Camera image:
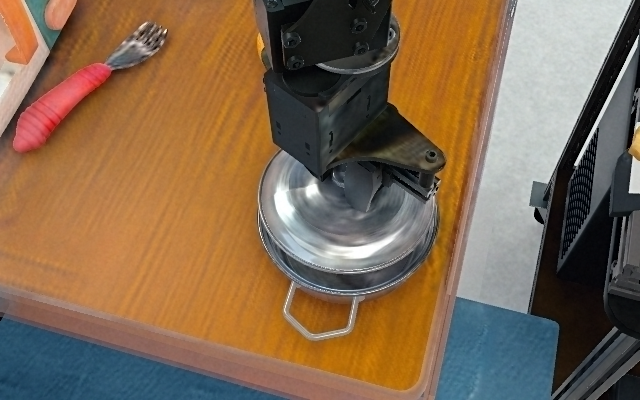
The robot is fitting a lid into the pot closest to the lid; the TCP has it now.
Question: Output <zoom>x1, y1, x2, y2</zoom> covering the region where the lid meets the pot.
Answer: <zoom>180, 70, 490, 380</zoom>
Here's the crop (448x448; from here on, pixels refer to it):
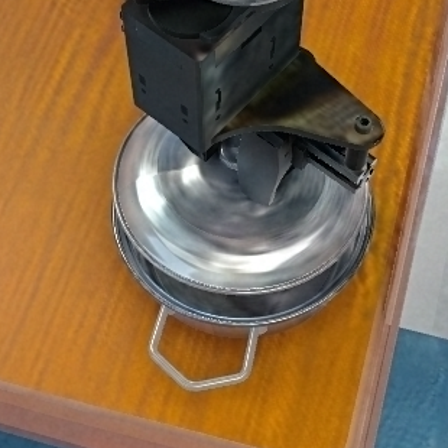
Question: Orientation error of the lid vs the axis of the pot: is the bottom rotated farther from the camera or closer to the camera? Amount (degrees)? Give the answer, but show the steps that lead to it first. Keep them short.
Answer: If it were straight, the lid would be seen about 31° from end-on
It's seen about 33° from end-on
Its upper end leans 33 - 31 = 2° farther from the camera, so its bottom points closer to the camera
Final answer: Closer, 2°
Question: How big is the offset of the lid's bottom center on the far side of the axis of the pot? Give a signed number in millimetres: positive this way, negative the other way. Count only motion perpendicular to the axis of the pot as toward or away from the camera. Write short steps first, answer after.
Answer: Bottom at (242, 183), pot at (242, 204)
Gap along the axis ≈ 8.6 mm
Pushed straight in, it lands at (242, 195)
Its miss has a component of 9.3 px farther from the camera
Scale that way ≈ 2.27 px/mm
Offset = 9.3 / 2.27 = 4.1 mm
Final answer: 4.1
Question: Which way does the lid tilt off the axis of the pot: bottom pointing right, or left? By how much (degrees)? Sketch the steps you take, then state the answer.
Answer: Bottom at (242, 183)
10 mm back along its center line: (243, 168)
If it were straight, that would be at (242, 169)
The difference has a component of 0.8 px right
At about 2.73 px/mm, that's 0.8 / 2.73 = 0.3 mm
Its upper end leans asin(0.3 / 10) = 2° that way, so its bottom points left
Final answer: Left, 2°
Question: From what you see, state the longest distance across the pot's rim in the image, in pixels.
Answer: 254 px
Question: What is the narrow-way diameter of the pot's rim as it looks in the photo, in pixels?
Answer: 220 px
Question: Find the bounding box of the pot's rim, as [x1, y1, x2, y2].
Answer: [116, 100, 369, 322]
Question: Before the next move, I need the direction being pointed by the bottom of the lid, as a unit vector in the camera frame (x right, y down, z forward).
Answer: [0.01, 0.54, 0.84]
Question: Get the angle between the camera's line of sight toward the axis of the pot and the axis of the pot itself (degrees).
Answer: 30°
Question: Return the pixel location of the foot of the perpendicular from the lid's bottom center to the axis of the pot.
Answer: (242, 193)
